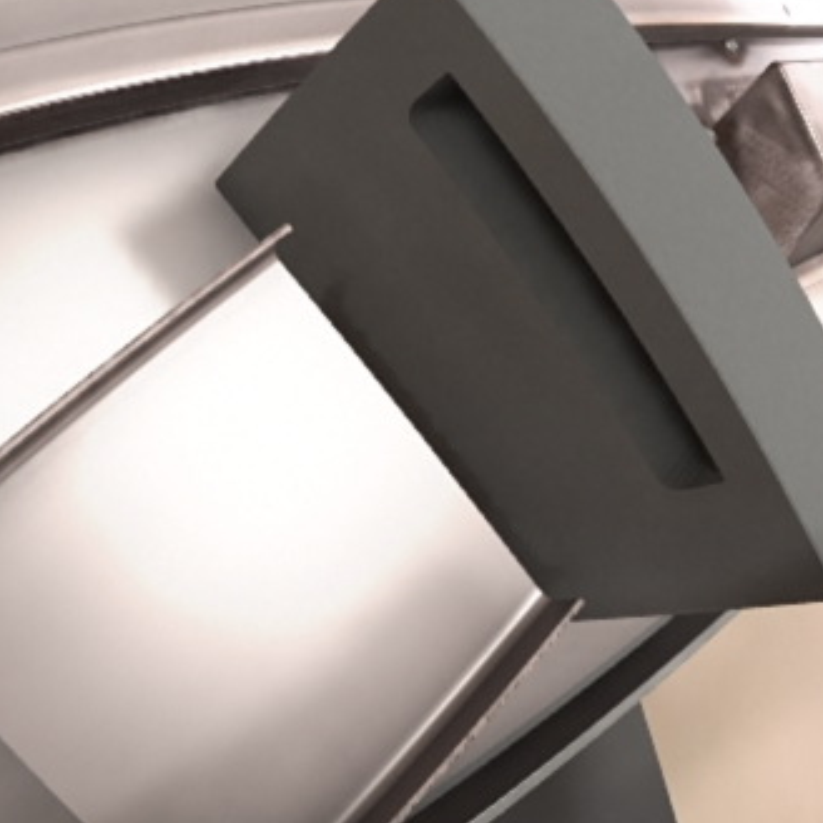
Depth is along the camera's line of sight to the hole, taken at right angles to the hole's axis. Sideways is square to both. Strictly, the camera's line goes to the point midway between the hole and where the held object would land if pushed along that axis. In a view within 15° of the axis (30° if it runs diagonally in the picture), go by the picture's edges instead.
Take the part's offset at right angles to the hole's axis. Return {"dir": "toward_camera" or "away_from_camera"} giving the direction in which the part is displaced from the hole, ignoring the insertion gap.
{"dir": "away_from_camera"}
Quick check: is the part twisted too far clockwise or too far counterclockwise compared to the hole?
counterclockwise
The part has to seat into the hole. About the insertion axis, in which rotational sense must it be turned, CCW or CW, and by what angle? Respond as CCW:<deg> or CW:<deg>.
CW:2
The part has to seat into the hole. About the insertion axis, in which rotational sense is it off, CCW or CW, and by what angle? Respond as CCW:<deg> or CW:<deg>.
CCW:2
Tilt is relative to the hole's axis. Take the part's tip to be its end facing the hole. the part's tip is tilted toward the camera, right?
yes
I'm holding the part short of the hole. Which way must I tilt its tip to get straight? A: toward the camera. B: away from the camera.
B
